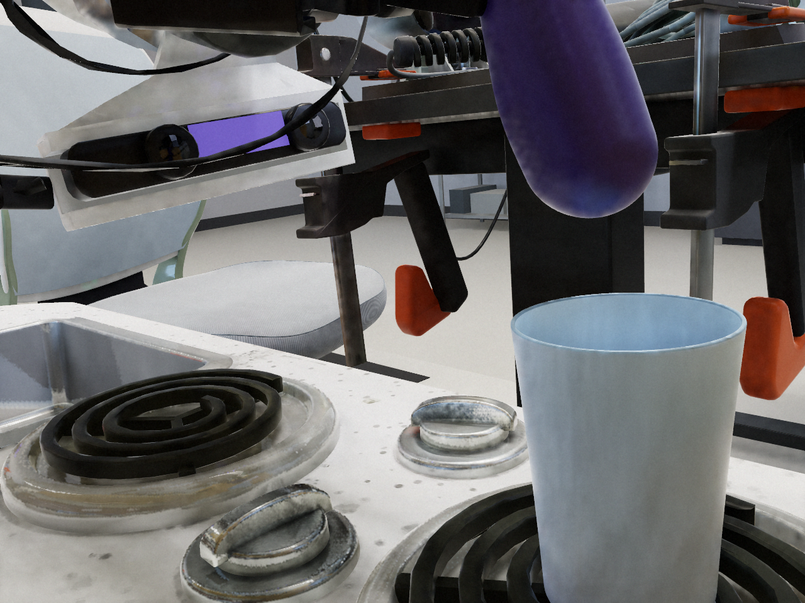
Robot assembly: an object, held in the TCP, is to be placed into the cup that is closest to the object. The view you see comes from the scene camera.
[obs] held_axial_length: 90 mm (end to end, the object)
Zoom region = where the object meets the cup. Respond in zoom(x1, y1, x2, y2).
zoom(305, 0, 805, 500)
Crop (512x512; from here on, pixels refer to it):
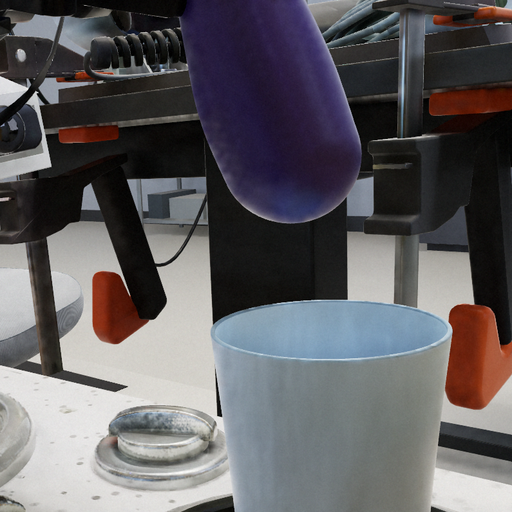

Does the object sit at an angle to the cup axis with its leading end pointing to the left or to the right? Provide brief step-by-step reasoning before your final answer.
Leading end at [313, 219]
30 mm back along its center line: [270, 91]
If it were straight, that would be at [311, 77]
The difference has a component of 41.7 px to the left
At about 4.79 px/mm, that's 41.7 / 4.79 = 8.7 mm
Its top leans asin(8.7 / 30) = 17° that way, so its leading end points to the right
Answer: right

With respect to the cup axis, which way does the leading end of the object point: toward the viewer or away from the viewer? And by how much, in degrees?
12 degrees toward

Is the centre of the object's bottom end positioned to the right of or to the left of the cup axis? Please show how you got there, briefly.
Leading end at [313, 219], cup at [326, 325]
Gap along the axis ≈ 21.0 mm
Pushed straight in, it lands at [314, 312]
Its miss has a component of 11.0 px to the left
Scale that way ≈ 4.77 px/mm
Offset = 11.0 / 4.77 = 2.3 mm
Answer: left

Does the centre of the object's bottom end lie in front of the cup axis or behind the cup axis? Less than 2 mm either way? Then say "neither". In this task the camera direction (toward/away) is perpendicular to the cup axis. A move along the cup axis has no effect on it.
behind

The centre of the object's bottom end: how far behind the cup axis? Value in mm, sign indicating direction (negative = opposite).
11.7
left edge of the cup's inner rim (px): [215, 326]
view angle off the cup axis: 75 degrees
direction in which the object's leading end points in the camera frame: [0.30, 0.95, -0.05]
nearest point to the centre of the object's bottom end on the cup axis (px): [324, 226]
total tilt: 21 degrees
